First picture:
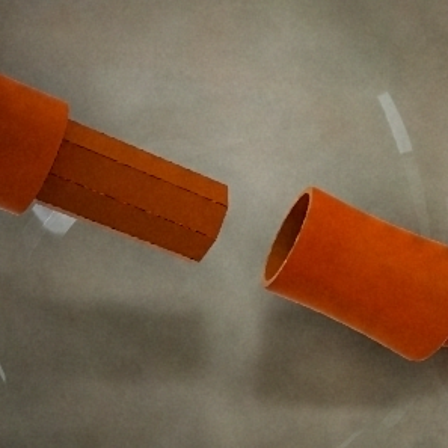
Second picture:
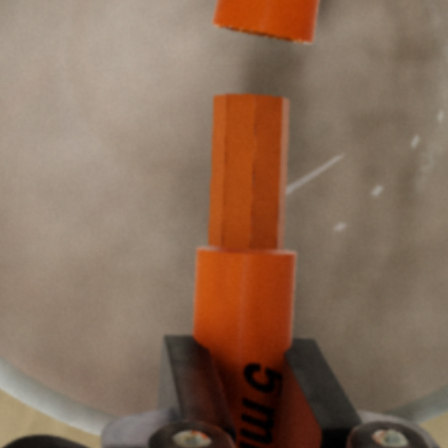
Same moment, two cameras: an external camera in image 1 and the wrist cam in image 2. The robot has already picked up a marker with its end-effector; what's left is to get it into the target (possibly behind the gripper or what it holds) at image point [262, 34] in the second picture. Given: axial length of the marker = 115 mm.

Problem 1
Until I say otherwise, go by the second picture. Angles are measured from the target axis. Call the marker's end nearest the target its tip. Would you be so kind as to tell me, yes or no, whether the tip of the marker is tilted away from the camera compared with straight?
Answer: Yes
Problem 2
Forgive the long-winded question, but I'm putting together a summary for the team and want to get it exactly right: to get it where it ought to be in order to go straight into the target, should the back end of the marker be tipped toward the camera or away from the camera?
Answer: Away
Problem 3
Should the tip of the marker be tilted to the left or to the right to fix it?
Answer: The tip should be tilted to the right.
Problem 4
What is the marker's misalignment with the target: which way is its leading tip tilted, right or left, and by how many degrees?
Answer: Left, 9 degrees
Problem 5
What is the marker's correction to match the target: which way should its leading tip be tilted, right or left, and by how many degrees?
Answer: Right, 9 degrees
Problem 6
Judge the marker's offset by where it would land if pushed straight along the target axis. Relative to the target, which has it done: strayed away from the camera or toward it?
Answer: away
